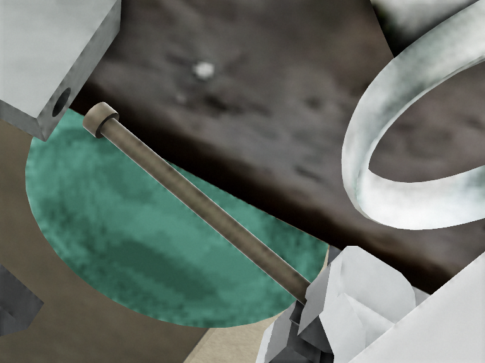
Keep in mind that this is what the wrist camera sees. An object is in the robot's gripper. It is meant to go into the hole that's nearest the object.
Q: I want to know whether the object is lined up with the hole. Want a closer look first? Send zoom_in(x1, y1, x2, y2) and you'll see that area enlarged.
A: zoom_in(30, 10, 230, 210)
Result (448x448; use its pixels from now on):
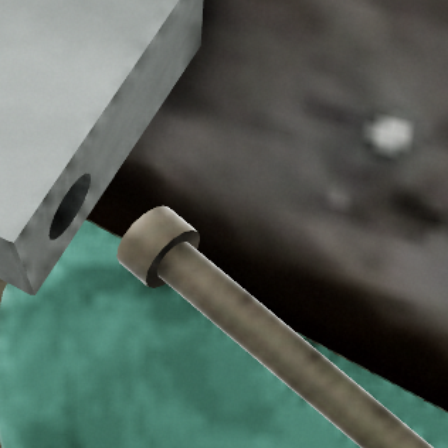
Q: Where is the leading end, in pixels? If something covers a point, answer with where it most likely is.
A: [144, 235]
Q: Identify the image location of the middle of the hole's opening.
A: [70, 206]
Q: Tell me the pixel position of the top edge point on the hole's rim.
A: [89, 173]
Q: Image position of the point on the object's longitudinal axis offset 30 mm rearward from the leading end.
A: [355, 412]
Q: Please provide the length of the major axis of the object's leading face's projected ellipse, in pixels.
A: 74 px
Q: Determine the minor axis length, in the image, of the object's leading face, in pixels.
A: 31 px
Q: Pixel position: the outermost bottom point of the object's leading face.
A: [120, 263]
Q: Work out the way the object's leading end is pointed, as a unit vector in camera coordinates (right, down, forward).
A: [-0.77, -0.63, 0.12]
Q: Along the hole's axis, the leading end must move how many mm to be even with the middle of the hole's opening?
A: 10.3 mm
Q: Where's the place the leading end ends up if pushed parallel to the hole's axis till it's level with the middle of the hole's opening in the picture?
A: [56, 186]
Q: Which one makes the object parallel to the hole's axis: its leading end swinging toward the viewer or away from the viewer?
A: toward
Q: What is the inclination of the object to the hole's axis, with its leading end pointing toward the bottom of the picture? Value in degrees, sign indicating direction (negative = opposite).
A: -11
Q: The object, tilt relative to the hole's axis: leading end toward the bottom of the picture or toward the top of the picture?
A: up
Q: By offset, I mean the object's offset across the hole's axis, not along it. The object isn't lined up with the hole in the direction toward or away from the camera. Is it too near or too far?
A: Too near
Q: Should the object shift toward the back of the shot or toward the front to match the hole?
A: Toward the back
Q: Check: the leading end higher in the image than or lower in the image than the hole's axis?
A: higher
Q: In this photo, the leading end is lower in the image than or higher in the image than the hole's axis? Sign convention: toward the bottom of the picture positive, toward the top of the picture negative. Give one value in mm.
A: -1.2
